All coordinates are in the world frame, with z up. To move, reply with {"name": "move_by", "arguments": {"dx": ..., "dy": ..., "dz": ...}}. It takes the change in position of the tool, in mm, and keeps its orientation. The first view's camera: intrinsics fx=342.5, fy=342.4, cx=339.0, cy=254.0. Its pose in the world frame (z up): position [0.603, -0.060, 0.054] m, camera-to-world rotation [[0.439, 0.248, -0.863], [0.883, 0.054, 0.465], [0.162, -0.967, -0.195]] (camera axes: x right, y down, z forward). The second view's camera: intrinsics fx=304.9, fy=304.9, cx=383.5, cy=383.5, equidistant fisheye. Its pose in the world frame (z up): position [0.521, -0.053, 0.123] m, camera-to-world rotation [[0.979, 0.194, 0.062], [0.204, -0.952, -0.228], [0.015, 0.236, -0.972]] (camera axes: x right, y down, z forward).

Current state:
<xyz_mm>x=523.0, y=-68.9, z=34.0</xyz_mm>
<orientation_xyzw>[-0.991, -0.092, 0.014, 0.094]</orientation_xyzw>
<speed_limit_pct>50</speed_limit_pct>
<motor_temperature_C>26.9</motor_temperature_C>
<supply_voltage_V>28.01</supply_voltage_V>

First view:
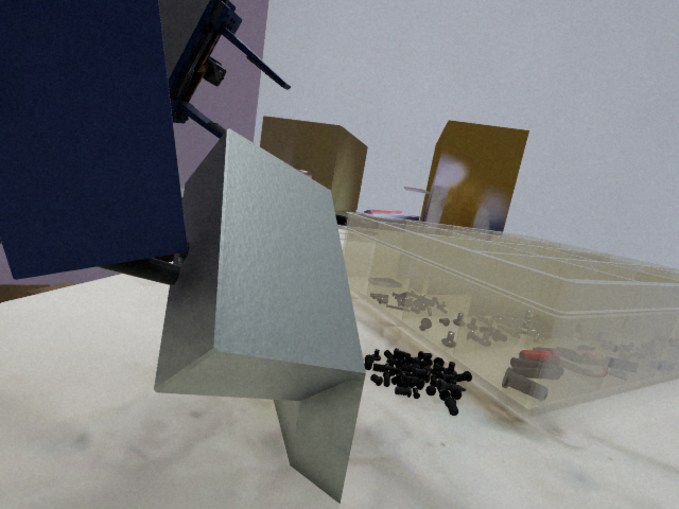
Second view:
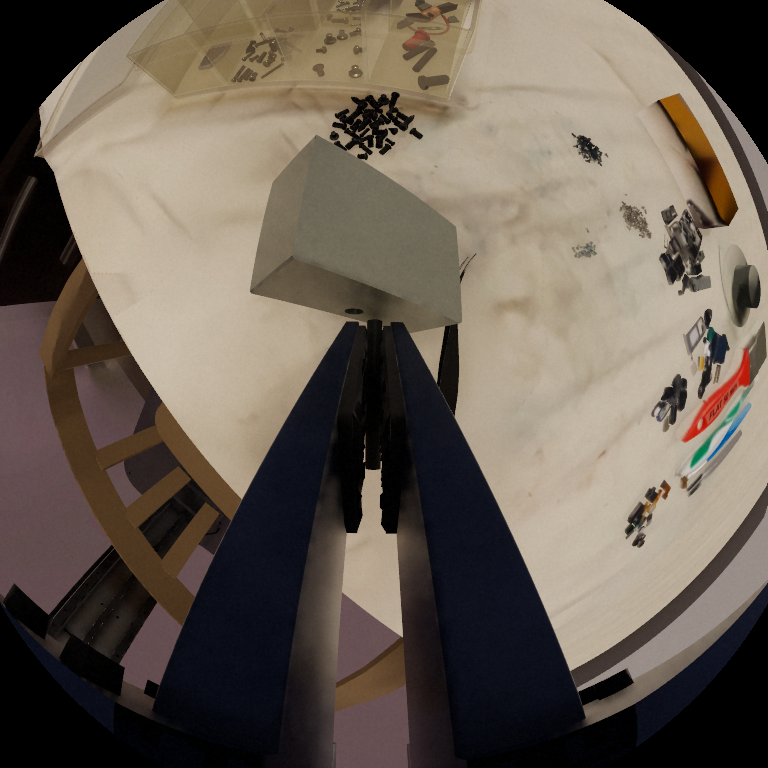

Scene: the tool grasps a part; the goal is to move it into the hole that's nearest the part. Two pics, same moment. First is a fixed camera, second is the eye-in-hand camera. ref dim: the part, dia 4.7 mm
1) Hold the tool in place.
{"name": "move_by", "arguments": {"dx": 0.0, "dy": 0.0, "dz": 0.0}}
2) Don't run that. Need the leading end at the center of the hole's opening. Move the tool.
{"name": "move_by", "arguments": {"dx": -6.7, "dy": 1.8, "dz": 3.6}}
